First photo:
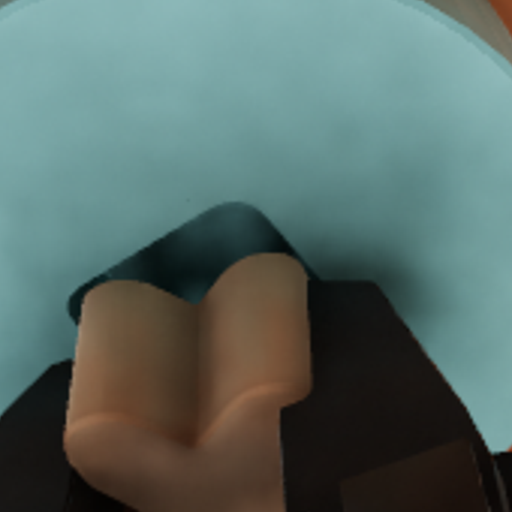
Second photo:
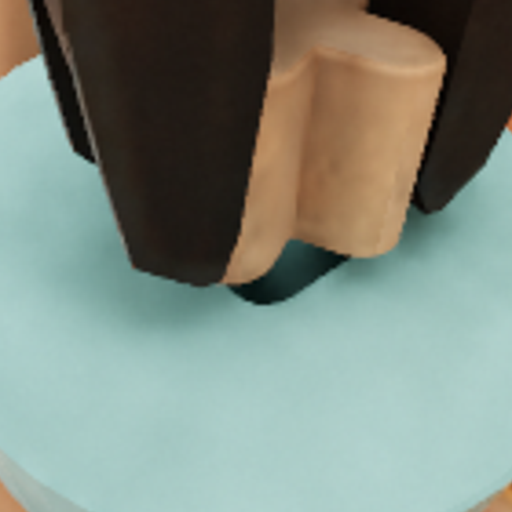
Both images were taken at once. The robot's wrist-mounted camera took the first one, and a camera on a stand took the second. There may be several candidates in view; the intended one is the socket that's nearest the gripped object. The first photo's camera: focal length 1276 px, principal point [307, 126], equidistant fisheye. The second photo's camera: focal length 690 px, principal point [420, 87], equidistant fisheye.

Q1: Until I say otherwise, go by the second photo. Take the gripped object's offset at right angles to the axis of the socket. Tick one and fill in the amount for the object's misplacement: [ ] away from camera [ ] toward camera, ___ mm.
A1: Toward camera, 2.8 mm
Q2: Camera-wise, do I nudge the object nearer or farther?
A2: farther
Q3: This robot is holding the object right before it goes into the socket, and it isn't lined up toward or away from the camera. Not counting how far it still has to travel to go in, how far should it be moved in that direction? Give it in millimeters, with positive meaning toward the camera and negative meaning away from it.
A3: -2.8 mm
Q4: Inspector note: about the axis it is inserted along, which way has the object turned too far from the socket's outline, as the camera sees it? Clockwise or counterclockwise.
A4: clockwise
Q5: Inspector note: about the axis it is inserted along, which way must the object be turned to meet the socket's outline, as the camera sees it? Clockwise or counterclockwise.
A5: counterclockwise
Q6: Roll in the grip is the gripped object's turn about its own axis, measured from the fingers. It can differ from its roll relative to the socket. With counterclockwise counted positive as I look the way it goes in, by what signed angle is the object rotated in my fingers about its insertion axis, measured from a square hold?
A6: -10°
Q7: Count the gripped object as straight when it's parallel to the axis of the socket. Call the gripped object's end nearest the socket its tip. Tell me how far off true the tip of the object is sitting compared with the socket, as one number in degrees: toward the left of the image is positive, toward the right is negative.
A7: -3°
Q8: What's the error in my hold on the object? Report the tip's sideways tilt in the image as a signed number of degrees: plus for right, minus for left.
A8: 3°
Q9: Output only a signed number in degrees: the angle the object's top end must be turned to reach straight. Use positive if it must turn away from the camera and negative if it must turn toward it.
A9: -4
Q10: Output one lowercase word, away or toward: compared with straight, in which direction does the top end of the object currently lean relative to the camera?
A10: away
